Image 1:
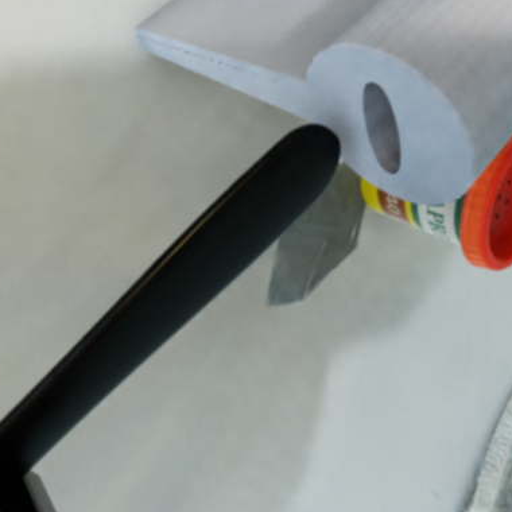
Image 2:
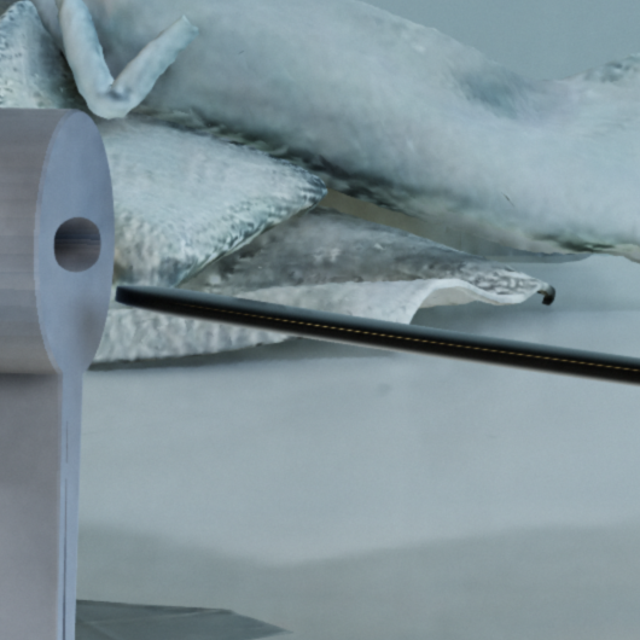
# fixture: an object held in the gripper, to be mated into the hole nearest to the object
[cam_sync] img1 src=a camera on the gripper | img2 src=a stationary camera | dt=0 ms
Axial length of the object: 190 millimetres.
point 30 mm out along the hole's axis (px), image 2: [287, 249]
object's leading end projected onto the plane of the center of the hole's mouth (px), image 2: [76, 292]
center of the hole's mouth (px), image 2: [77, 244]
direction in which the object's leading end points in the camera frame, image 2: [-0.98, -0.14, 0.11]
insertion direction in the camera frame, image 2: [-0.98, -0.02, 0.22]
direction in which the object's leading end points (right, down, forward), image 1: [0.71, -0.67, 0.24]

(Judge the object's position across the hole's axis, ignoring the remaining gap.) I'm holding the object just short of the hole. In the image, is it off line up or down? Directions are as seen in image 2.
down

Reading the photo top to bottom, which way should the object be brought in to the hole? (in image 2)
Toward the top
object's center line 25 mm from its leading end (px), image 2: [293, 318]
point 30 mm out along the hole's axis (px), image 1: [278, 239]
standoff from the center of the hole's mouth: 5.8 mm
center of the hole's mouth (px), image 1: [382, 130]
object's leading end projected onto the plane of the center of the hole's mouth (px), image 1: [353, 119]
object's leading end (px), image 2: [116, 293]

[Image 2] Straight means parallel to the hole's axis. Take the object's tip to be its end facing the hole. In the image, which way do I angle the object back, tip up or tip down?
Tip down

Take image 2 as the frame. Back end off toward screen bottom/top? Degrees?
Toward screen bottom, 7°

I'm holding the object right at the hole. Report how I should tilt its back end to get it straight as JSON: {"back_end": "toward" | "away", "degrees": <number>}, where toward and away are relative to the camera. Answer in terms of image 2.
{"back_end": "toward", "degrees": 6}

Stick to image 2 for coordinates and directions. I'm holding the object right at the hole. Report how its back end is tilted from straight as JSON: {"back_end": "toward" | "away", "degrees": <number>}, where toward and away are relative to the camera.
{"back_end": "away", "degrees": 6}
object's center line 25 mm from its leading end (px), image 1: [242, 227]
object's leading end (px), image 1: [335, 138]

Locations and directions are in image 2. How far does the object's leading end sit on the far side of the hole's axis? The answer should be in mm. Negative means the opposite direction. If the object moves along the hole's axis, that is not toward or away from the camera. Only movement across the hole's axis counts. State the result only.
-0.1

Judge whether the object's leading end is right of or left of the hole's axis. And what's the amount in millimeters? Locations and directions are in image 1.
5.3 mm left
